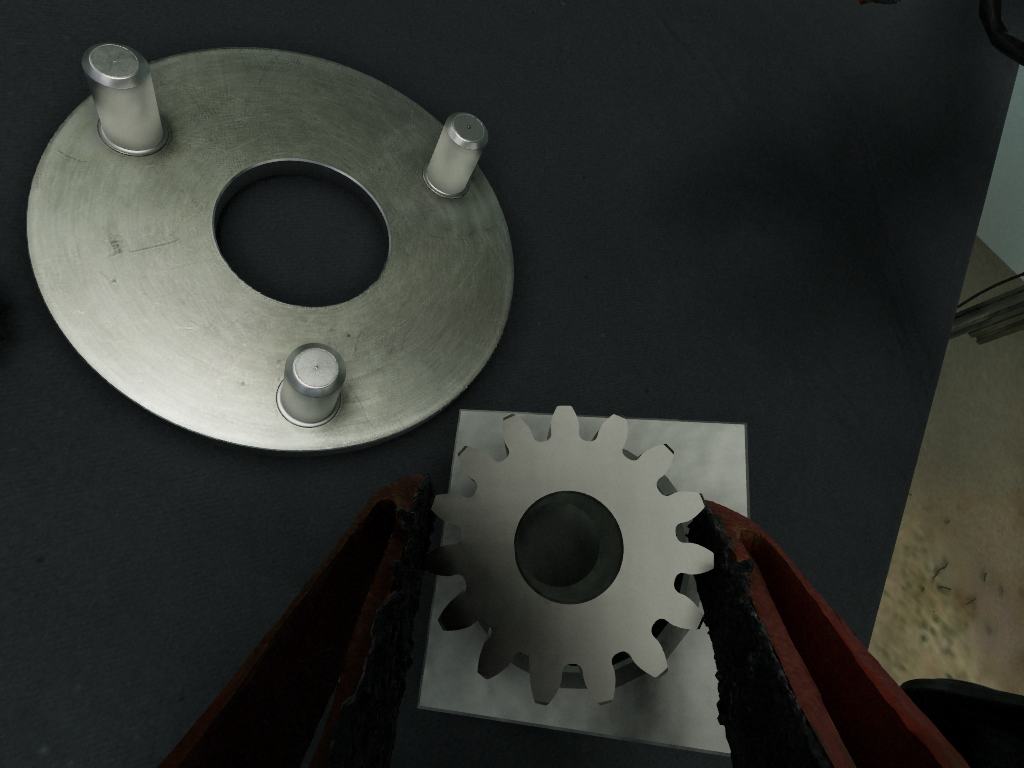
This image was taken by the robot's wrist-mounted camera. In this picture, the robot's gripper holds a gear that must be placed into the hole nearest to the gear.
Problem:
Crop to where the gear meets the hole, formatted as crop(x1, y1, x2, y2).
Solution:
crop(290, 328, 730, 768)
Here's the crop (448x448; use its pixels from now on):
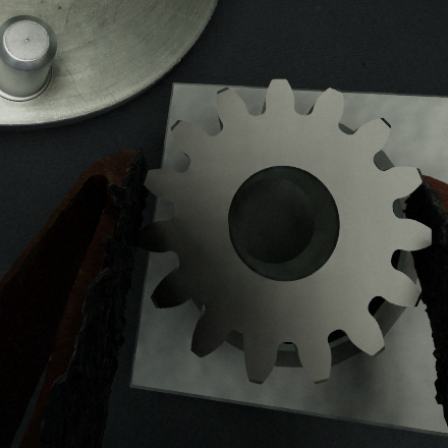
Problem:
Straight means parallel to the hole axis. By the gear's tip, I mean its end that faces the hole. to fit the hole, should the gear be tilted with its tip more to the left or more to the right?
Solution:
right
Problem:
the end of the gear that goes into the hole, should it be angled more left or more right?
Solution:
right
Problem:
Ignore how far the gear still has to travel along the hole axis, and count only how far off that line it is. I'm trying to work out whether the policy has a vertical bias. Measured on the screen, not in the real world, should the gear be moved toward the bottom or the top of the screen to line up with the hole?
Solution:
Bottom
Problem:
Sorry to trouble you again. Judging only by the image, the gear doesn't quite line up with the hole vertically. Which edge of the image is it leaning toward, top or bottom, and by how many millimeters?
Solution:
Top, 1 mm
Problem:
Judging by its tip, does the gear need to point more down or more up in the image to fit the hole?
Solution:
down
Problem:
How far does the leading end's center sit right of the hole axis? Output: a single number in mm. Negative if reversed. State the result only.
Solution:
-3
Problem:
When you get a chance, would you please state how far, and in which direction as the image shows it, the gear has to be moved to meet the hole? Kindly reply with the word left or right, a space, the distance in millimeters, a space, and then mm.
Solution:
right 3 mm
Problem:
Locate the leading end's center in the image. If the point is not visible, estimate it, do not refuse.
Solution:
[273, 219]
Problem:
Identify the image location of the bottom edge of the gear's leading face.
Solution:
[275, 346]
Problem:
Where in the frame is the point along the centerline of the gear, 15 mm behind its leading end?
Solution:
[278, 221]
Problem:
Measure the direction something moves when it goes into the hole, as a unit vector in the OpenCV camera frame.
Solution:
[0.17, 0.36, 0.92]
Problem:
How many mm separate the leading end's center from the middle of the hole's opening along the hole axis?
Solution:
Unclear from nearly end-on: probably 3 to 17 mm. A side view would help.
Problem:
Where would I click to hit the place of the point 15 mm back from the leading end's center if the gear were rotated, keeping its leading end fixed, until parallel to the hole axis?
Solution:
[263, 209]
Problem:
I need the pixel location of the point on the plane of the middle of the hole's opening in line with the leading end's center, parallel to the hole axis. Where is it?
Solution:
[280, 227]
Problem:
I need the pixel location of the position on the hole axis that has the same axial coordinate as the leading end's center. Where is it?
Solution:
[290, 225]
